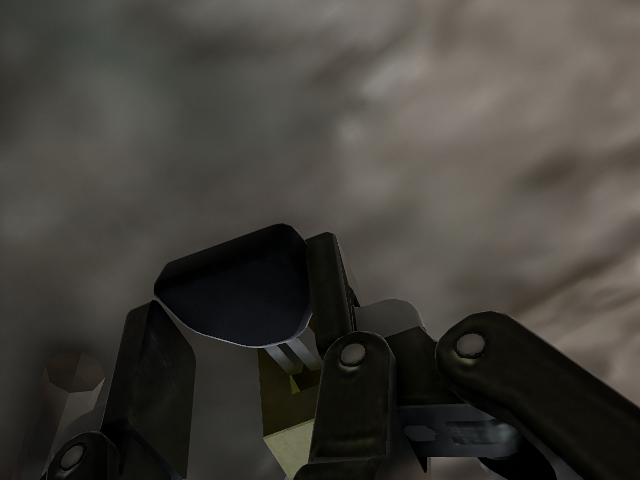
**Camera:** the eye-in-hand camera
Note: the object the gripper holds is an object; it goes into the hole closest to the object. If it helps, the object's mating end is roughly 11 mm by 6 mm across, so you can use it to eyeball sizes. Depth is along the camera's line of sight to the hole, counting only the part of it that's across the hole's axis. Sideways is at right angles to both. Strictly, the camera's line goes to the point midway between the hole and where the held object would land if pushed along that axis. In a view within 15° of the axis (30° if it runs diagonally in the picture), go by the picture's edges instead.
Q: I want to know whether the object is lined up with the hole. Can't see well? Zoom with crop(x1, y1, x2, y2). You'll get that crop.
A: crop(190, 250, 420, 480)
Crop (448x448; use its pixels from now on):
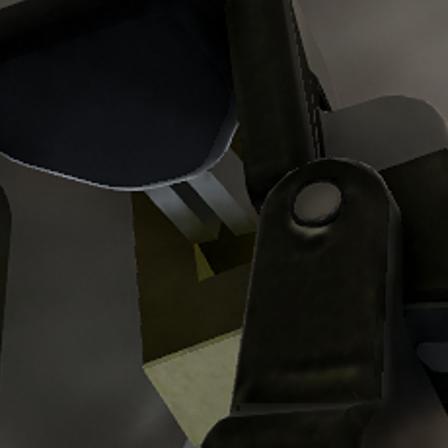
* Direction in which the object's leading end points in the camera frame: [0.51, 0.70, 0.50]
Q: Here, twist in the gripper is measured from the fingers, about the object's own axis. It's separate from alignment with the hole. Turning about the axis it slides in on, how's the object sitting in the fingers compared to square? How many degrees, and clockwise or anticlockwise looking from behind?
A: 19 degrees clockwise
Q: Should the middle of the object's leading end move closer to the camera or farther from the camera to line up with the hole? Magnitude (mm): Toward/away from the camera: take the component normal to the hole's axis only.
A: Closer, 2 mm
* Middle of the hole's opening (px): (242, 240)
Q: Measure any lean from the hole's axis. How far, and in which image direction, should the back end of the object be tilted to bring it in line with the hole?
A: 11° to the right
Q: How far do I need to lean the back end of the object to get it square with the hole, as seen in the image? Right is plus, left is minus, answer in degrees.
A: 11°
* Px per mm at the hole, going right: 7.4
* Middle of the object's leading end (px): (230, 219)
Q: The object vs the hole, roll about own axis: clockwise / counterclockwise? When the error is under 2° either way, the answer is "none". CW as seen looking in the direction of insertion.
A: Clockwise
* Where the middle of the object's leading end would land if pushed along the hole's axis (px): (237, 231)
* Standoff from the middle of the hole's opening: 3 mm
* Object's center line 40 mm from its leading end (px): (55, 19)
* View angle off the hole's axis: 47°
